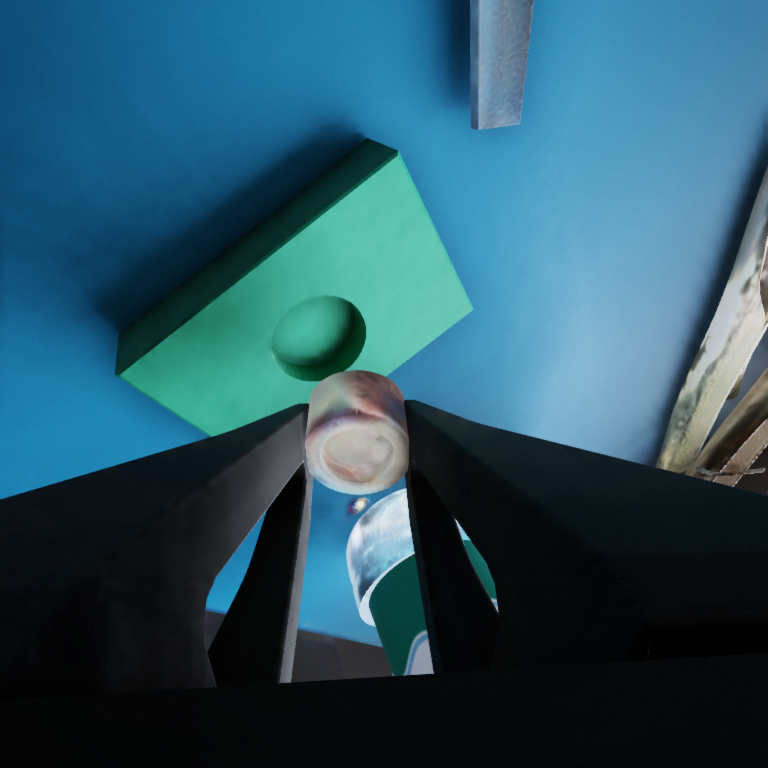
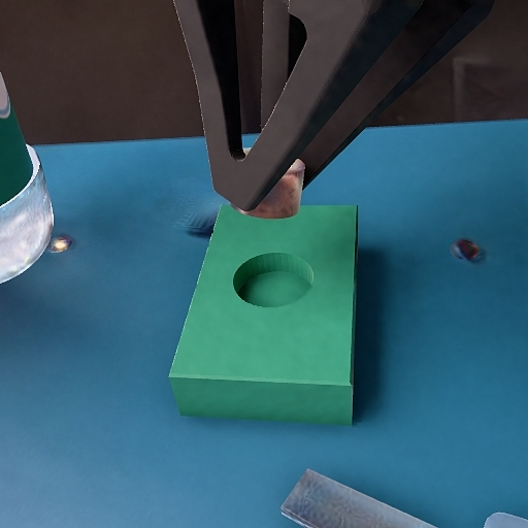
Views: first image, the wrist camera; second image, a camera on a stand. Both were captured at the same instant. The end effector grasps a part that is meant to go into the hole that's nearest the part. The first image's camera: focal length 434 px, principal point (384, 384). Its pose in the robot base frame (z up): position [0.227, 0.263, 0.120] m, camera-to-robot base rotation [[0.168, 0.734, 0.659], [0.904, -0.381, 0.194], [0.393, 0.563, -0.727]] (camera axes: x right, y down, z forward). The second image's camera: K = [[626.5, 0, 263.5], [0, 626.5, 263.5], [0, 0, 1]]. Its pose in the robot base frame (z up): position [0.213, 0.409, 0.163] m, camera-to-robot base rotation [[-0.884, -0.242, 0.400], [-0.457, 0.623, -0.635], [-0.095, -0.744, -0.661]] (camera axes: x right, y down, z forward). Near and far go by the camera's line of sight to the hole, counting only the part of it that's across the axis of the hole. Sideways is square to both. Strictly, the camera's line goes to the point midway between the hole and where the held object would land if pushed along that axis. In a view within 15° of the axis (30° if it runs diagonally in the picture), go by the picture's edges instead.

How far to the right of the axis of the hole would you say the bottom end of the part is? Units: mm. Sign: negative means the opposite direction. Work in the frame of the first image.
0
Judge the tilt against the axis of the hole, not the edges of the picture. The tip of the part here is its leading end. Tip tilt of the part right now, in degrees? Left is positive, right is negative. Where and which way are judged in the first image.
-19.0°
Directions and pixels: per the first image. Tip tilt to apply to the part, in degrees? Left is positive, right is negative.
+19.0°
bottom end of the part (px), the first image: (357, 407)
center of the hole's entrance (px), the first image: (319, 341)
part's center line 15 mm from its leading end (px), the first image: (357, 457)
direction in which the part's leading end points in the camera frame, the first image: [-0.05, -0.61, 0.79]
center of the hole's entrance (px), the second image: (273, 278)
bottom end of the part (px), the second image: (264, 205)
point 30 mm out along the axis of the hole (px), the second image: (264, 207)
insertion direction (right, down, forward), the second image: [0.10, 0.74, 0.66]
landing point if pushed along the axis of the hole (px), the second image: (273, 277)
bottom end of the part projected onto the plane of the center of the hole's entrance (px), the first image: (319, 342)
